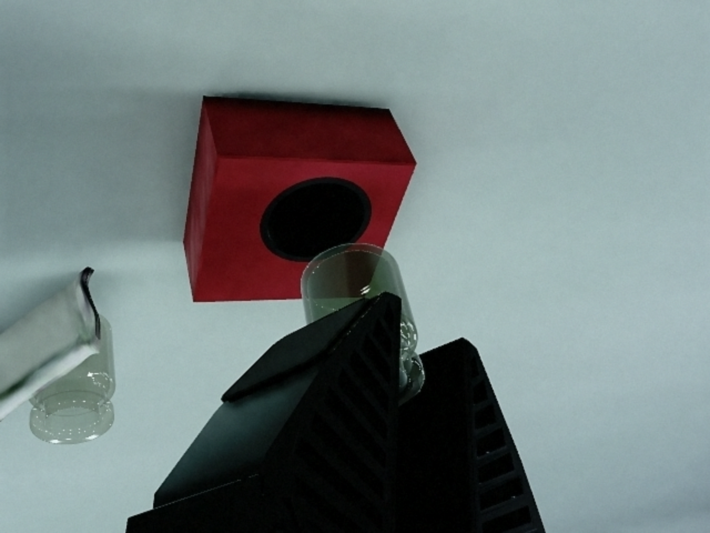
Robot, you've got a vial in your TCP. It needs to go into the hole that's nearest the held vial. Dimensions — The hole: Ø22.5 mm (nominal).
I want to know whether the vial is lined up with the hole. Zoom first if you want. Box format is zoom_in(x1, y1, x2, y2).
zoom_in(200, 130, 430, 360)
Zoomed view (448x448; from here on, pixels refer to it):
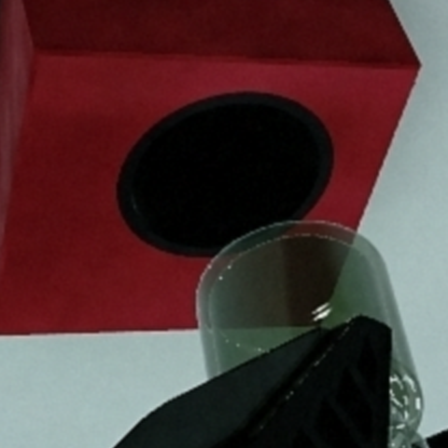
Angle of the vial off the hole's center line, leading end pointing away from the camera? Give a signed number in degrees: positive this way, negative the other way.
3.5
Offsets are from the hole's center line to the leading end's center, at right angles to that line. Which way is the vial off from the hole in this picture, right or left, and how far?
Right, 2.8 mm
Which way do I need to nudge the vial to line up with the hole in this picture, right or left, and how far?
Left, 2.8 mm
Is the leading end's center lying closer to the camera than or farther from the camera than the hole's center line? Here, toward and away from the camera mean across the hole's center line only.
farther
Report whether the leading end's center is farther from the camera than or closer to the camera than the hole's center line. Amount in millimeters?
farther, 3.1 mm
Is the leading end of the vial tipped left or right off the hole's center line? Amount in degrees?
right, 5.6°
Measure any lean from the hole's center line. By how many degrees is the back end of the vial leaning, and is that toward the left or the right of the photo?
5.6°, toward the left.
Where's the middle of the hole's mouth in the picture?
[227, 178]
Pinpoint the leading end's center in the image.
[291, 288]
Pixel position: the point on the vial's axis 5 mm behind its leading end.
[298, 322]
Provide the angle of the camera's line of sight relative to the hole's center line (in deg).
45.5°
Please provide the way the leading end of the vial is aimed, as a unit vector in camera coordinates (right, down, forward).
[-0.16, -0.70, 0.69]
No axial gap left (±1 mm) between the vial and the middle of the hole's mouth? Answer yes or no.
no
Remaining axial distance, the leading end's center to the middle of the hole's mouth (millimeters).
16.3 mm
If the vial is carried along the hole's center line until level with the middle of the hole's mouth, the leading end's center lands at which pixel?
[255, 188]
